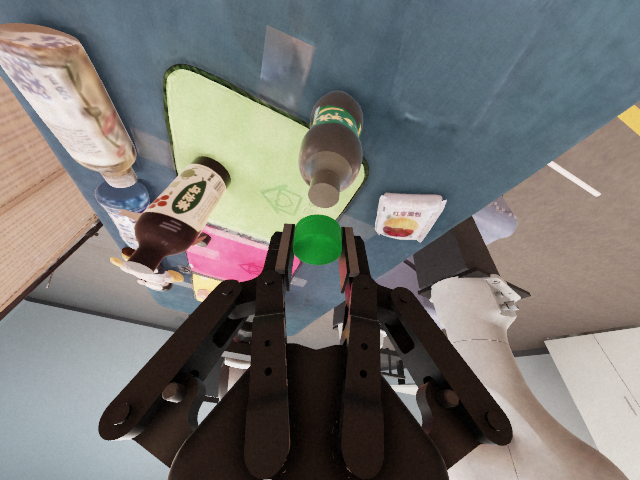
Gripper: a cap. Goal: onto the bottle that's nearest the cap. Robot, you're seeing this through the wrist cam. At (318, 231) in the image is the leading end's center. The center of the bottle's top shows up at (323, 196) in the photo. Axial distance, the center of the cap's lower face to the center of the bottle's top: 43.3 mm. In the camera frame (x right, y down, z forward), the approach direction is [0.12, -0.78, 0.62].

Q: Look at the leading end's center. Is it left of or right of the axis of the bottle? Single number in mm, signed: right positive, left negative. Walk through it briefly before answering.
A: Leading end at (318, 231), bottle at (323, 196)
Gap along the axis ≈ 43.3 mm
Pushed straight on, it lands at (325, 190)
Its miss has a component of 0.4 px right
Scale that way ≈ 1.25 px/mm
Offset = 0.4 / 1.25 = 0.3 mm
So: 0.3
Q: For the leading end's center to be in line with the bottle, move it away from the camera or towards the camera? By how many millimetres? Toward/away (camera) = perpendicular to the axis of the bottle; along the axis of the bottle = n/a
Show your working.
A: Leading end at (318, 231), bottle at (323, 196)
Gap along the axis ≈ 43.3 mm
Pushed straight on, it lands at (325, 190)
Its miss has a component of 6.6 px towards the camera
Scale that way ≈ 0.99 px/mm
Offset = 6.6 / 0.99 = 6.7 mm
So: 6.7 mm away
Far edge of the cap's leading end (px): (315, 246)
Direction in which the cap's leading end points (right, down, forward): [0.01, -0.74, 0.67]
